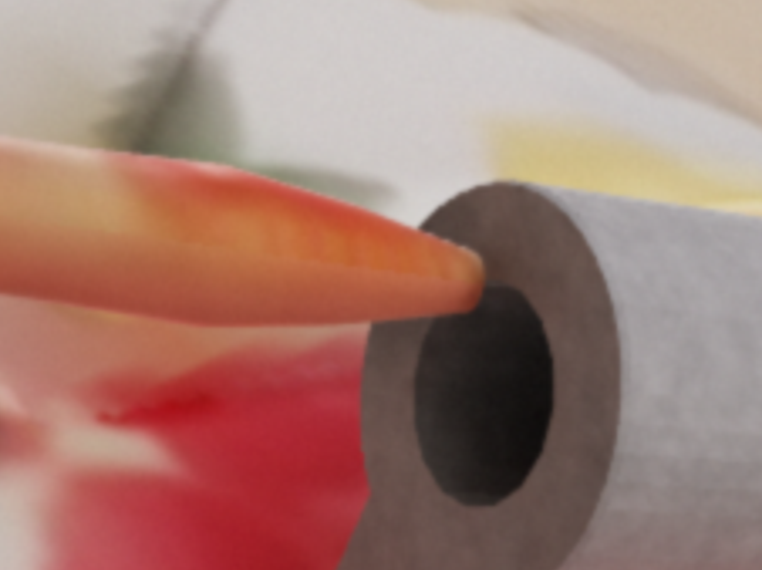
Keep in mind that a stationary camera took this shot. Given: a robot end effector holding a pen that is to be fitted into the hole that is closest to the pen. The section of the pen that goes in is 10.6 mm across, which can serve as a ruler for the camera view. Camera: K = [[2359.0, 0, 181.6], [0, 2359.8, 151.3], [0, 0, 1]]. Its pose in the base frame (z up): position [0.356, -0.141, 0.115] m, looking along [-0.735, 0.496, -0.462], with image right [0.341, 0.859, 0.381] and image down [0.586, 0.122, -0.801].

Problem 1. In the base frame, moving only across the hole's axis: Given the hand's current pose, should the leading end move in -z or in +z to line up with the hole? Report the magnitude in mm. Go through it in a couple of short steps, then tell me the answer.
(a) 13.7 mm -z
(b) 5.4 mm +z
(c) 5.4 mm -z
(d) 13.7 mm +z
Move down in the image ≈ 7.5 mm, along [0.59, 0.00, -0.80]
Move away from the camera ≈ -1.1 mm, along [-0.80, 0.00, -0.59]
z: 7.5 × -0.8 + -1.1 × -0.59 = -5.4 mm
Answer: c

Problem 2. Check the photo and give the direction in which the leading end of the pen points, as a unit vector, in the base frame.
[0.07, 1.00, 0.02]

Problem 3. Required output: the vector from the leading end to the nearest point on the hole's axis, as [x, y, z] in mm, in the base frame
[5.3, 0.0, -5.4]

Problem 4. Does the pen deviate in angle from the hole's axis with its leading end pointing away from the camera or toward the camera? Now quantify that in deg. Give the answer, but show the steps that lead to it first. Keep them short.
Leading end at (466, 281)
30 mm back along its center line: (72, 226)
If it were straight, that would be at (85, 236)
The difference has a component of 14.8 px away from the camera
At about 7.32 px/mm, that's 14.8 / 7.32 = 2.0 mm
Its rear end leans asin(2.0 / 30) = 4° that way, so its leading end points toward the camera
Answer: Toward, 4 deg

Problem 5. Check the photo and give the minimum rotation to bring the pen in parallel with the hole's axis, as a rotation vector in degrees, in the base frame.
[-1, 0, 4]

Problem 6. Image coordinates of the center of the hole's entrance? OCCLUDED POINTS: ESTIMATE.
(480, 392)

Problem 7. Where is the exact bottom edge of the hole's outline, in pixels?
(469, 507)

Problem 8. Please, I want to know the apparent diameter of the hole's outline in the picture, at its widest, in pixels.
227 px

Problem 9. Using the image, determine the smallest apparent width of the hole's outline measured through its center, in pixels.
139 px

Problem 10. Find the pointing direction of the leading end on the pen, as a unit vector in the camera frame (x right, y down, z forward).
[0.89, 0.14, 0.44]

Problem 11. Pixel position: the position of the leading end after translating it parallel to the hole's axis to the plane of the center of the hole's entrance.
(481, 283)
